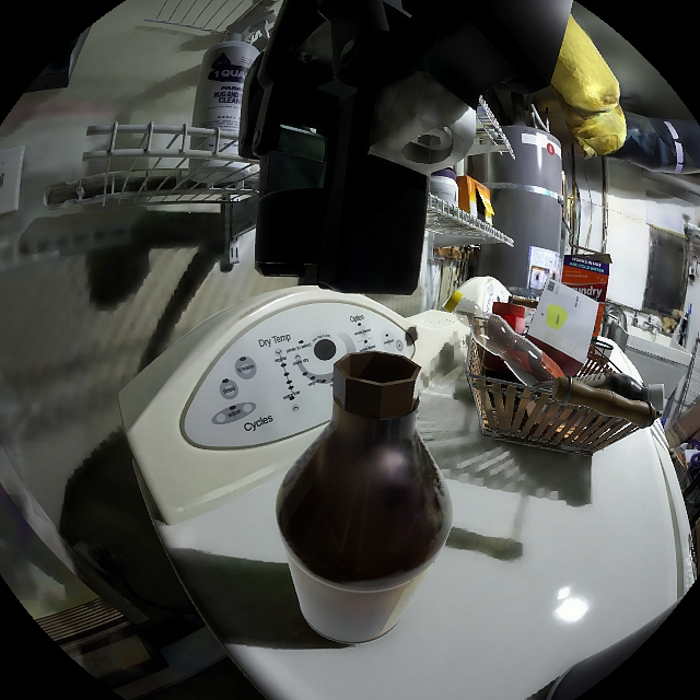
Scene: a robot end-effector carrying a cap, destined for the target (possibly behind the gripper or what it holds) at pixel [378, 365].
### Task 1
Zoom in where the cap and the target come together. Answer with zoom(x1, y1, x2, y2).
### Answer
zoom(110, 100, 480, 470)
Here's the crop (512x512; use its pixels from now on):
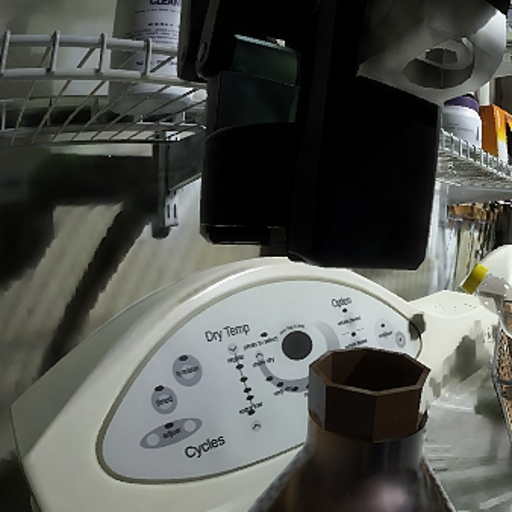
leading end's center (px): (287, 223)
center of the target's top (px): (370, 367)
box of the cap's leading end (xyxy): [199, 220, 376, 229]
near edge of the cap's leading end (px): (274, 227)
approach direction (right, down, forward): [-0.04, 0.94, 0.34]
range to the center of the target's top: 8.2 cm
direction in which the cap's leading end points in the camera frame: [-0.05, 0.94, 0.34]
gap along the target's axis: 28.6 mm
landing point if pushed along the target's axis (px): (286, 372)
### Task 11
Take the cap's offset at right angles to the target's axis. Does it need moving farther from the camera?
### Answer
Yes.
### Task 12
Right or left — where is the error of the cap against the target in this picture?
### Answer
Left
